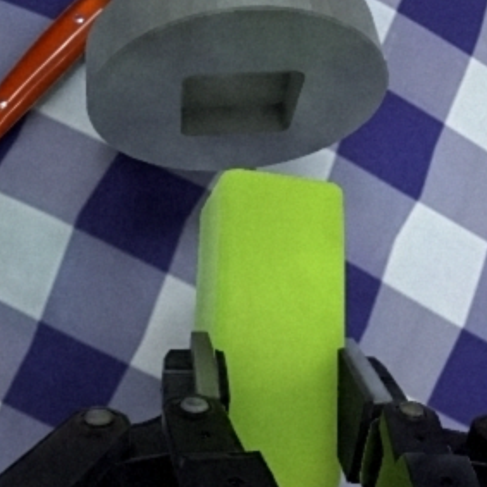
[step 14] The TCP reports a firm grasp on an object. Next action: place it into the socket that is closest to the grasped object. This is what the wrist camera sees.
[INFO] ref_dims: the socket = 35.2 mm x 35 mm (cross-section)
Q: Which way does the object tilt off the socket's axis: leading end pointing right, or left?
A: Right
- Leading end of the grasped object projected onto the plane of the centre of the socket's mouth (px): x=254, y=104
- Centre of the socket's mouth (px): x=239, y=105
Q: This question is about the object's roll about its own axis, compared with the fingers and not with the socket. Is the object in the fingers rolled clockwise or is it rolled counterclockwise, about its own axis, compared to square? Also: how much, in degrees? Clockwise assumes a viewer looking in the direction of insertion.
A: 7° clockwise
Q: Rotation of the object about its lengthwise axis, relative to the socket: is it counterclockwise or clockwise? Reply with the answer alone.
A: Clockwise
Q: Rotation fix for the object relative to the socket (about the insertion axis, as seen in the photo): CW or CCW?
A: CCW
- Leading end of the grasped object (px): x=268, y=194
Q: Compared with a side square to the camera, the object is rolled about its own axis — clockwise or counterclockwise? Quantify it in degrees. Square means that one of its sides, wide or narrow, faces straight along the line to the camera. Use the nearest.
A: 17° clockwise
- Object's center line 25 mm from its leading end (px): x=267, y=280
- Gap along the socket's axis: 29.8 mm
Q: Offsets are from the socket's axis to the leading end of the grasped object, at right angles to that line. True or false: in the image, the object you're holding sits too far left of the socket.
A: False
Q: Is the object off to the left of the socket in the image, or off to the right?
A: It's off to the right.
